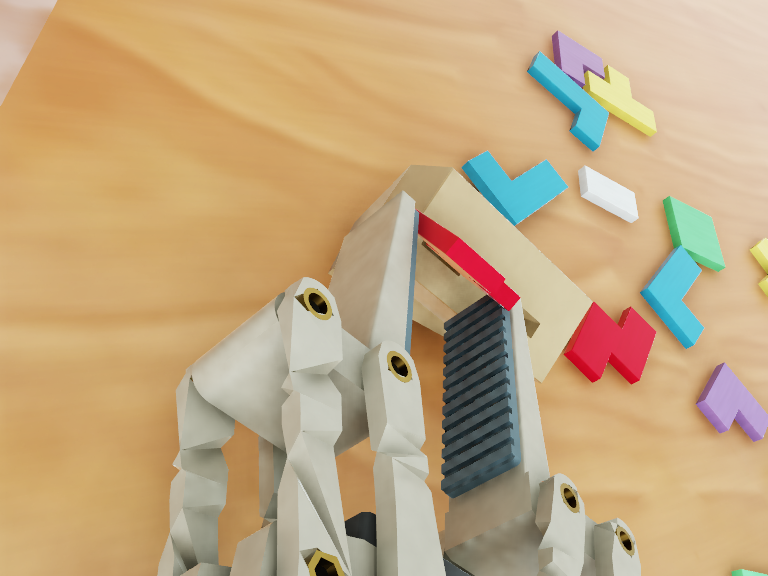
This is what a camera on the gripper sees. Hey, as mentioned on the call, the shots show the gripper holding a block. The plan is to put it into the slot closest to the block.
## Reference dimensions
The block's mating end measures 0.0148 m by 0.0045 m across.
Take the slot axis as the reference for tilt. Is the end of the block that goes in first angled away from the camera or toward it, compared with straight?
away

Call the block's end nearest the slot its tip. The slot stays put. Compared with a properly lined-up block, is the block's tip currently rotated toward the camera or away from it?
The tip is rotated 10° away from the camera.

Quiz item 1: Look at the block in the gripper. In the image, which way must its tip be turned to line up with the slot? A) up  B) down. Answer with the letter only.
B

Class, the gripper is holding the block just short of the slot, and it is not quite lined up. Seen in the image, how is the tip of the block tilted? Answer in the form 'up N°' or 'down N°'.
up 10°
